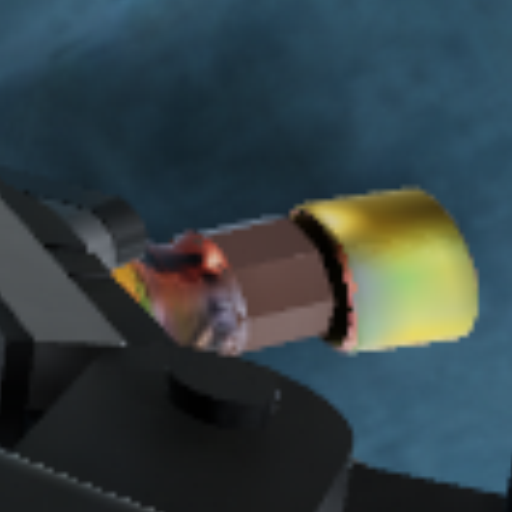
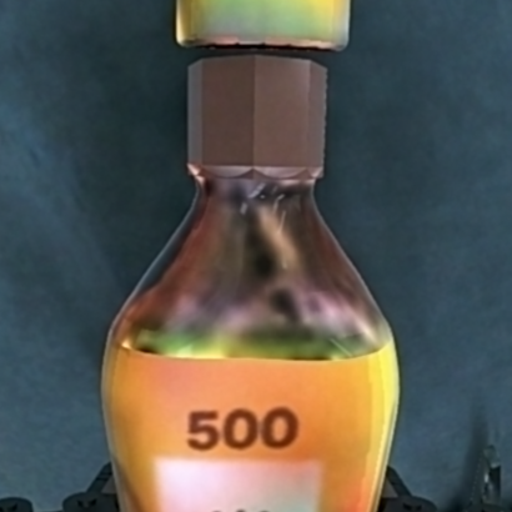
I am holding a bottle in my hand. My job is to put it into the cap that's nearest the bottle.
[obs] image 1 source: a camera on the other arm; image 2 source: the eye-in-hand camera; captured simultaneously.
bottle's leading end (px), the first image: [295, 274]
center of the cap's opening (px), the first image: [317, 278]
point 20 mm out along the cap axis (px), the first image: [227, 291]
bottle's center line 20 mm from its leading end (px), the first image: [212, 292]
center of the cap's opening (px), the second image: [262, 46]
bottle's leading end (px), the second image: [257, 65]
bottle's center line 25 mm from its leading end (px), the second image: [255, 183]
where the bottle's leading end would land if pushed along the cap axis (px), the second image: [257, 46]
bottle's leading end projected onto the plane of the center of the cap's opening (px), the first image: [313, 271]
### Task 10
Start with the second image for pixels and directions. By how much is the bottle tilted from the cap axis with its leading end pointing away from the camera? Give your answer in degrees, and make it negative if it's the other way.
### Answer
8.4
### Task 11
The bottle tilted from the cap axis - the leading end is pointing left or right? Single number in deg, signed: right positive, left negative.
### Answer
-0.3
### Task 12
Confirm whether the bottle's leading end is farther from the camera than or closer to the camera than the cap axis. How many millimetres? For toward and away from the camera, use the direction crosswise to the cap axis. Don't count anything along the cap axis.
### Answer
1.8 mm farther
